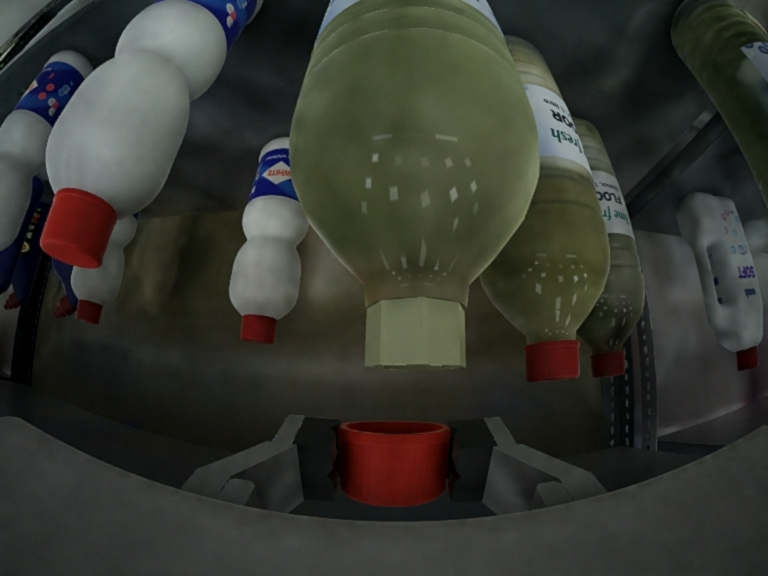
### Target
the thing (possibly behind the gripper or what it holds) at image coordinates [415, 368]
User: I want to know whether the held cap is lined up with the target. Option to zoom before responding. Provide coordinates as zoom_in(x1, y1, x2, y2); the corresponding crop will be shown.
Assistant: zoom_in(280, 340, 500, 560)
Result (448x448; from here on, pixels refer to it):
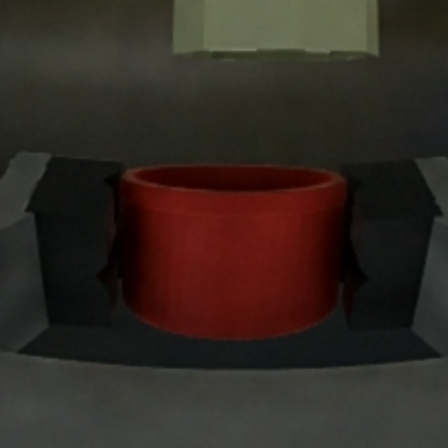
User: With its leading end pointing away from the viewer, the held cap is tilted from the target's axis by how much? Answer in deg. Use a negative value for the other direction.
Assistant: -1
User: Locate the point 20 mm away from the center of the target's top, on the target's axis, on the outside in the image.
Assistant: (272, 217)
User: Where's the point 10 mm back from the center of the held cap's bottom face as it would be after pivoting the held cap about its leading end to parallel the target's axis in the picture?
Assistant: (231, 247)
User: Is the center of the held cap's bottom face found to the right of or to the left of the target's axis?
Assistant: left
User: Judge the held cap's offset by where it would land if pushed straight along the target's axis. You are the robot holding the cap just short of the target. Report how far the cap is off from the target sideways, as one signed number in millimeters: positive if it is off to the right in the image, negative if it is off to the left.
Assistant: -5.1 mm
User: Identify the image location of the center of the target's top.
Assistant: (275, 57)
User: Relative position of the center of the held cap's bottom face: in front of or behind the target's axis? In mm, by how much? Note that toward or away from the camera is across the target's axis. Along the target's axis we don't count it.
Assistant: Hard to tell from this view: somewhere between 3.0 mm behind and 18.0 mm behind. A closer look or another angle would help.
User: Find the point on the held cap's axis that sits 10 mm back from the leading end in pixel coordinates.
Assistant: (231, 246)
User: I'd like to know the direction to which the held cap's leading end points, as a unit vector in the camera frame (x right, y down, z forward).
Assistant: [0.02, -0.96, 0.29]
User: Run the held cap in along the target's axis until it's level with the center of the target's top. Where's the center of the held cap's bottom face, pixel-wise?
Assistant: (235, 60)
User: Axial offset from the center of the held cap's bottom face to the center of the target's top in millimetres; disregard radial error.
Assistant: 16.0 mm
